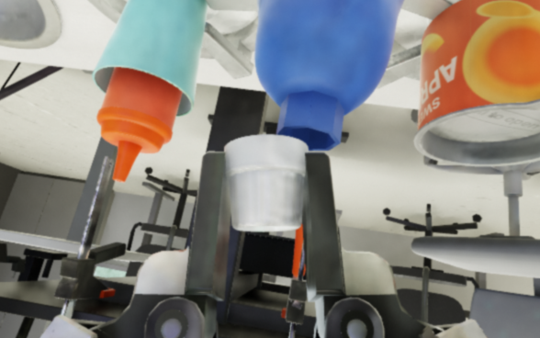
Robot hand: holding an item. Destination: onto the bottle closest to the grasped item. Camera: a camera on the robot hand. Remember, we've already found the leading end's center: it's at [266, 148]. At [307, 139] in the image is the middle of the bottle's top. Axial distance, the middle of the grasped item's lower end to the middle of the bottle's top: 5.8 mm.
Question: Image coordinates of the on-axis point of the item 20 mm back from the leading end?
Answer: [266, 216]

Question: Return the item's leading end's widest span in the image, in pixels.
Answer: 84 px

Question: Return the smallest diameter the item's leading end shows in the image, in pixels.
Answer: 28 px

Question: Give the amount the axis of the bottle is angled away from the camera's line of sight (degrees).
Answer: 67.5°

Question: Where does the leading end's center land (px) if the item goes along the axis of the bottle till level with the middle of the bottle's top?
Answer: [269, 130]

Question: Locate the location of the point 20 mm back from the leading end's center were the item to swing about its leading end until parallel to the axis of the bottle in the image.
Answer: [254, 215]

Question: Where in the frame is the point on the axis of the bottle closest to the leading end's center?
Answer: [305, 157]

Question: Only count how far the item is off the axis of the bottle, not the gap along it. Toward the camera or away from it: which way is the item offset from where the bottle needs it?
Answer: Toward
